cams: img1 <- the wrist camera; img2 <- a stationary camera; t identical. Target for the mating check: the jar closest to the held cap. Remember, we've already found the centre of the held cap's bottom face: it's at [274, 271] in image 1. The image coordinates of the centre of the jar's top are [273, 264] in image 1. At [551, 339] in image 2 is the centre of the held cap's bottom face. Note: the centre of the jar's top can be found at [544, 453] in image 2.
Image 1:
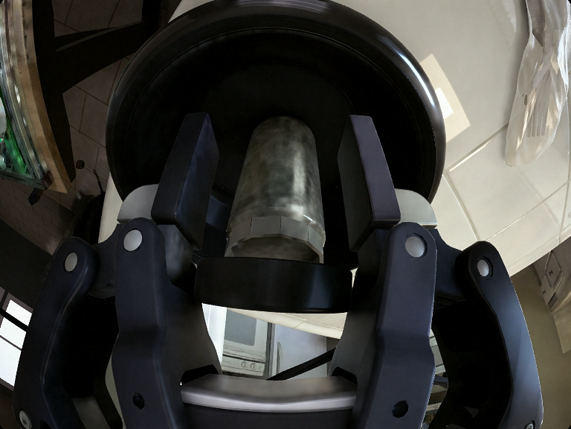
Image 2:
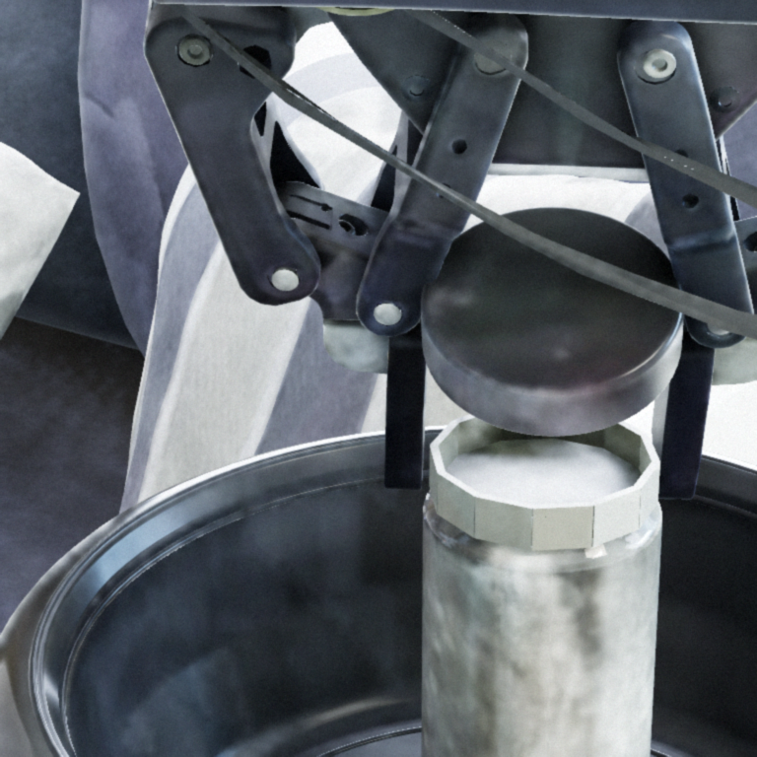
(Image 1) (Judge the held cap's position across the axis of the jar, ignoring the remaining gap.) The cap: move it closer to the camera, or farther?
Farther

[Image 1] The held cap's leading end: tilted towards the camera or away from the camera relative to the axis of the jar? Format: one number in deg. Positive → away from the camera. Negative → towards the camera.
-22

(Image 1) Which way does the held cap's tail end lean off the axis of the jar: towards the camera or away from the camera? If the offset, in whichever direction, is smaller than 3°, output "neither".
Away
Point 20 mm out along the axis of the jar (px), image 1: [270, 314]
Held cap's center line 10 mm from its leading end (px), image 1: [272, 305]
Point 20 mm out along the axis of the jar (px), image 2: [547, 346]
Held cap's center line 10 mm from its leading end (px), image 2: [552, 299]
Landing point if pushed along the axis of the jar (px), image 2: [549, 406]
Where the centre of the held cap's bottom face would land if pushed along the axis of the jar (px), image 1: [276, 236]
